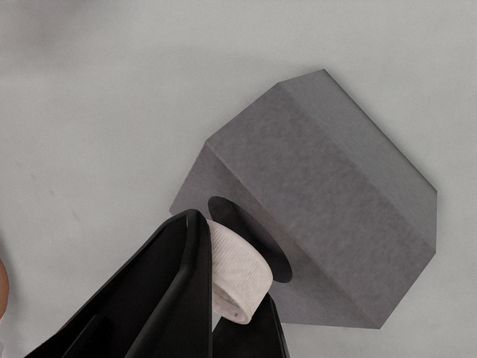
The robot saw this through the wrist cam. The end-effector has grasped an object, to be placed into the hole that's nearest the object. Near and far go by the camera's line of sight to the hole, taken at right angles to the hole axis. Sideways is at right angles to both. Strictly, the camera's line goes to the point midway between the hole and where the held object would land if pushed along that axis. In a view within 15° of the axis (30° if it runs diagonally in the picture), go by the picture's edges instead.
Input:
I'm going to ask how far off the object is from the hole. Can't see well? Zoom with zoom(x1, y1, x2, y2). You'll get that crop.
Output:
zoom(170, 150, 350, 330)
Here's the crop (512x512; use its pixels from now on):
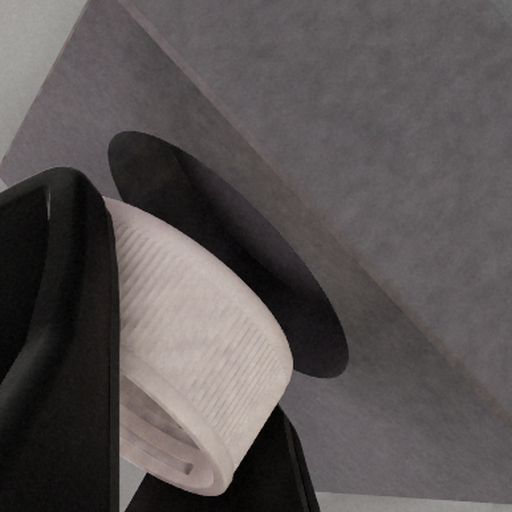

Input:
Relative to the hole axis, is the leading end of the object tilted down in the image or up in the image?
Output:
Up

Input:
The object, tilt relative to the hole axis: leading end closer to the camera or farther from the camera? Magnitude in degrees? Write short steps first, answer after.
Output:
Leading end at (176, 286)
10 mm back along its center line: (118, 365)
If it were straight, that would be at (105, 355)
The difference has a component of 1.2 px closer to the camera
At about 2.08 px/mm, that's 1.2 / 2.08 = 0.6 mm
Its tail end leans asin(0.6 / 10) = 3° that way, so its leading end points farther from the camera
Final answer: Farther, 3 degrees

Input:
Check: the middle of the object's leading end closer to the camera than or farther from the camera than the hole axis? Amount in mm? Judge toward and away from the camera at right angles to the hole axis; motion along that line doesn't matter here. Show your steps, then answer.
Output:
Leading end at (176, 286), hole at (221, 257)
Gap along the axis ≈ 6.0 mm
Pushed straight in, it lands at (216, 246)
Its miss has a component of 3.3 px closer to the camera
Scale that way ≈ 3.08 px/mm
Offset = 3.3 / 3.08 = 1.1 mm
Final answer: Closer, 1.1 mm

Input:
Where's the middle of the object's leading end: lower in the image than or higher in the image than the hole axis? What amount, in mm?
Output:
Higher, 1.2 mm

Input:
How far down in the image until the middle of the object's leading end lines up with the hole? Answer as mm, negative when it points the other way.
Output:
1.2

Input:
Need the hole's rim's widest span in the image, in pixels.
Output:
329 px

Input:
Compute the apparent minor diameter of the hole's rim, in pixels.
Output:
104 px

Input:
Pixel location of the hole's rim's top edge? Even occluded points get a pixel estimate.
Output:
(110, 141)

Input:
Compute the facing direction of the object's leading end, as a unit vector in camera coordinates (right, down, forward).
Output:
[0.56, -0.69, 0.46]
